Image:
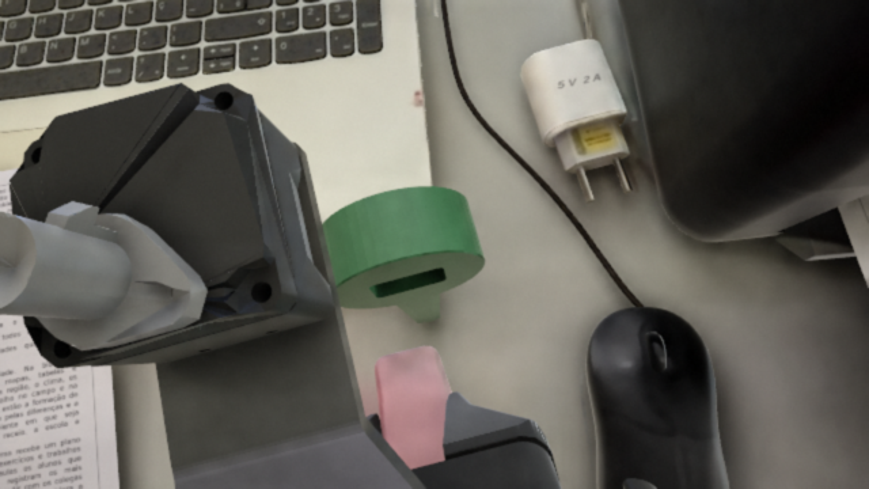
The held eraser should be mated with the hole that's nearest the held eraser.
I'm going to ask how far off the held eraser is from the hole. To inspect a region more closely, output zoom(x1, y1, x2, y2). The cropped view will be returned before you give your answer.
zoom(240, 159, 570, 489)
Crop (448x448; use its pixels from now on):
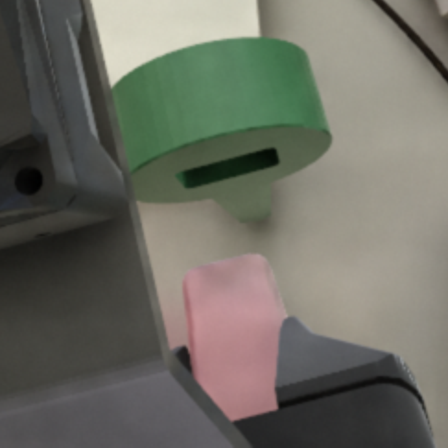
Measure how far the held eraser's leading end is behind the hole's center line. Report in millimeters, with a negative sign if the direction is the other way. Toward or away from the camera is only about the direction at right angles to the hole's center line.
-0.6
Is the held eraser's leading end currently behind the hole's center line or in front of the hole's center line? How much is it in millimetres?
In front, 0.6 mm
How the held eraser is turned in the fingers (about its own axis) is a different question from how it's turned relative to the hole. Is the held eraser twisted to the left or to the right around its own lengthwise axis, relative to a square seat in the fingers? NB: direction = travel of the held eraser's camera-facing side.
Right
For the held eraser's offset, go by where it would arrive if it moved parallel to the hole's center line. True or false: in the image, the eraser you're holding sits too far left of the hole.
True
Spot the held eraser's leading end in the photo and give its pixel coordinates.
(224,262)
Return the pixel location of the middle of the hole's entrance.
(229,169)
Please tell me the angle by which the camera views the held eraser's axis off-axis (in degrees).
82 degrees
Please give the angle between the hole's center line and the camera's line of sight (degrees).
74 degrees
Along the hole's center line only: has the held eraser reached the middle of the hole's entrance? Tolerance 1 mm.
No
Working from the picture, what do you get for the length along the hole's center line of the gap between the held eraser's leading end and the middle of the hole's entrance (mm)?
24.2 mm
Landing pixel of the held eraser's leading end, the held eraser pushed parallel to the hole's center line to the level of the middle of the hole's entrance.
(203,174)
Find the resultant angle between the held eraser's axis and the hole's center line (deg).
1 degree
